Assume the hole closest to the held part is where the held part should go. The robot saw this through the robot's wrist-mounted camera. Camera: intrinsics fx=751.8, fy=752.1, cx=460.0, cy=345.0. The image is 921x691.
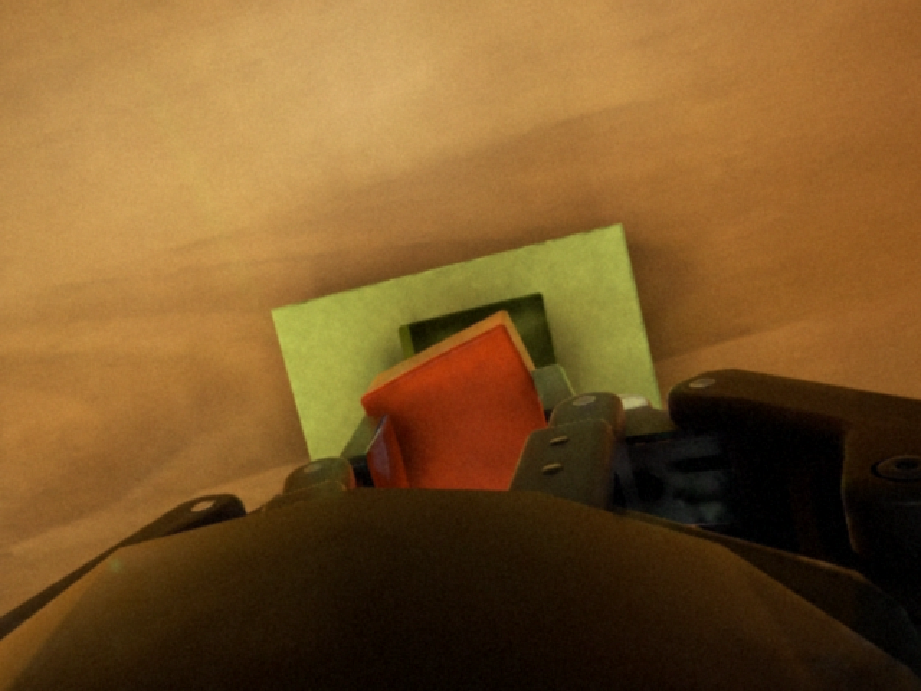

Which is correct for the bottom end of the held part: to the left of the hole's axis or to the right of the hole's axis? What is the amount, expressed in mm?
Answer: left, 3 mm
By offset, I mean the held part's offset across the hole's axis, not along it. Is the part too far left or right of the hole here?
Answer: left
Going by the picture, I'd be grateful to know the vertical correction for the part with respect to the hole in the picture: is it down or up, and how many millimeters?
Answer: Up, 6 mm
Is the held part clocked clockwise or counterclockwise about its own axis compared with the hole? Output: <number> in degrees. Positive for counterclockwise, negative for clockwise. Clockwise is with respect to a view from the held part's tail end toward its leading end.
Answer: 14
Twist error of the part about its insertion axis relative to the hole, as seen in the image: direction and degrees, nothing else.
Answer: counterclockwise 14°
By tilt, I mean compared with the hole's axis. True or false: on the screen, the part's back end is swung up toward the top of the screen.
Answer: False
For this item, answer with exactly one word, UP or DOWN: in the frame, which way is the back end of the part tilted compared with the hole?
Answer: DOWN
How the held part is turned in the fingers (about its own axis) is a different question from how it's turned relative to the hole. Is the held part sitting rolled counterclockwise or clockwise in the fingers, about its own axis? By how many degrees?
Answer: counterclockwise, 13°
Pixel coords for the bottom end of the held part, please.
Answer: [472, 405]
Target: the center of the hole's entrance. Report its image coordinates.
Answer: [485, 380]
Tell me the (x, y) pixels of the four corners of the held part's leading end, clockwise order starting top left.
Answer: [374, 375], [505, 308], [570, 434], [441, 498]
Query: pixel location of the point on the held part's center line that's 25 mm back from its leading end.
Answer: [469, 430]
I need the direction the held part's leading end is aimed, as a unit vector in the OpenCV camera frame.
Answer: [0.05, -0.15, 0.99]
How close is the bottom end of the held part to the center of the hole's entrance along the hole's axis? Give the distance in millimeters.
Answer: Unclear from nearly end-on: roughly 0 to 18 mm. A side view would settle it.
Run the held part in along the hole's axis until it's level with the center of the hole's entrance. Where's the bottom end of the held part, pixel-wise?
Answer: [473, 404]
